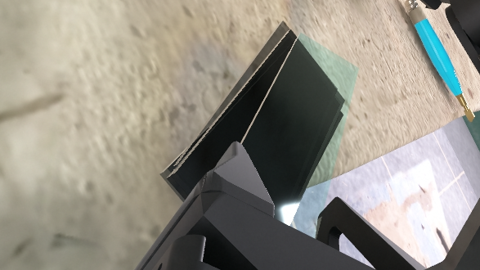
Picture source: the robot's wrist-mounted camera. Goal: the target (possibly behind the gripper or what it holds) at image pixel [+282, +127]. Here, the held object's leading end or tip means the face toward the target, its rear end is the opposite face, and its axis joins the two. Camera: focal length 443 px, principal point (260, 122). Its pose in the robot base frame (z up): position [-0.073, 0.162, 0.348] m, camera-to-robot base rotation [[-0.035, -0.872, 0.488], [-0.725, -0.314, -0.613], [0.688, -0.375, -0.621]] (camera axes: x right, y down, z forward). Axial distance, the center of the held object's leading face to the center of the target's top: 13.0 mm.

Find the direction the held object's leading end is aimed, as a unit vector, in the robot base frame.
[-0.17, -0.18, -0.97]
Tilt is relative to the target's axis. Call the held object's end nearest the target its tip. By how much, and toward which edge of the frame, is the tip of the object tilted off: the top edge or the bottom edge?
14° toward the bottom edge
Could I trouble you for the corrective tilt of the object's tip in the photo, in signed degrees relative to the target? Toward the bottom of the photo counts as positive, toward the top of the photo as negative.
-14°
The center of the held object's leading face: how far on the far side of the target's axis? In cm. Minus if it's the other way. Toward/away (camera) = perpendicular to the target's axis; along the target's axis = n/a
0.60
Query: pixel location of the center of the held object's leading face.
(303, 114)
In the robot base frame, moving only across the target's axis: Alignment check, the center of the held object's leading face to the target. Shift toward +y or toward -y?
+y
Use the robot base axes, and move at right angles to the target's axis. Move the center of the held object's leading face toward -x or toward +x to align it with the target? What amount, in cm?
0.40 cm -x
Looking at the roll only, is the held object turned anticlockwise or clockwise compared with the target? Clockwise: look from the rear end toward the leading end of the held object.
Anticlockwise
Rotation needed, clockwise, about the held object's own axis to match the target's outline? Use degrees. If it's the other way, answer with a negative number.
4
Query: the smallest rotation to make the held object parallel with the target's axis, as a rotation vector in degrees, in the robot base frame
[10, -10, 0]
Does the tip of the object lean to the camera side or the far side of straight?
It leans to the far side, by 3°.
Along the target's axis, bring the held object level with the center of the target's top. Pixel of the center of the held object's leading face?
(286, 123)
